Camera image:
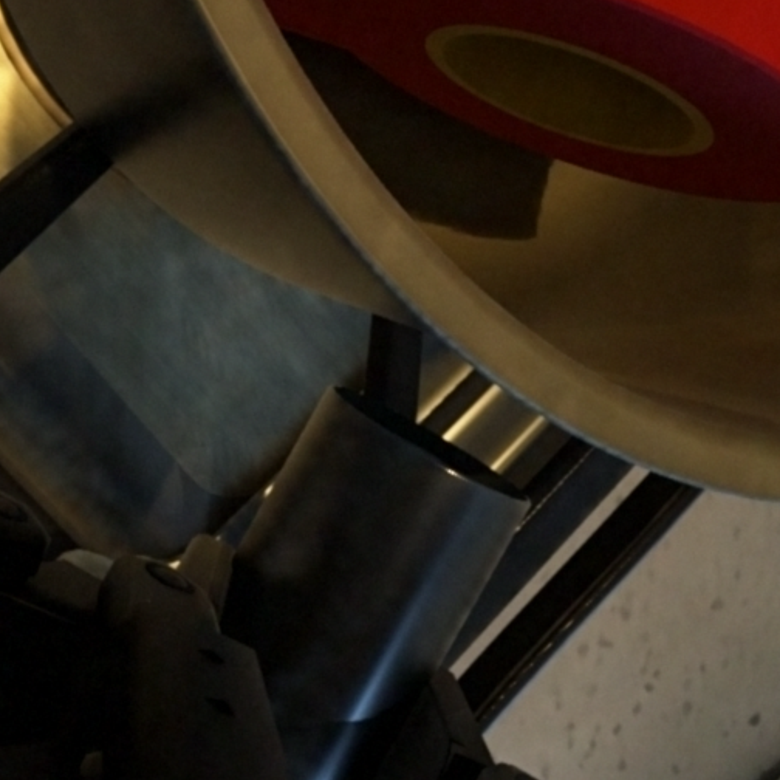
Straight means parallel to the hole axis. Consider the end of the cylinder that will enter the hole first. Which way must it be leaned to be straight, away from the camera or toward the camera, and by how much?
Away from the camera, 3.5°
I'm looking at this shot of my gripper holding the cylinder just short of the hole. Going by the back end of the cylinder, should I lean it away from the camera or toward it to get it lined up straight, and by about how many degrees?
Toward the camera, 3.5°
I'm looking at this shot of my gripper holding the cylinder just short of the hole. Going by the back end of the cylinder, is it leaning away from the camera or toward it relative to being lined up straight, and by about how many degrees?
Away from the camera, 3.5°
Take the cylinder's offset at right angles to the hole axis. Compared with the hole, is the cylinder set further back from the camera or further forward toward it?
Further back
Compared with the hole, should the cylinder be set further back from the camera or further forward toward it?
Further forward
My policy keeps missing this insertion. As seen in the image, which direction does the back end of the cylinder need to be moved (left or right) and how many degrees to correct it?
Right, 7.8 degrees
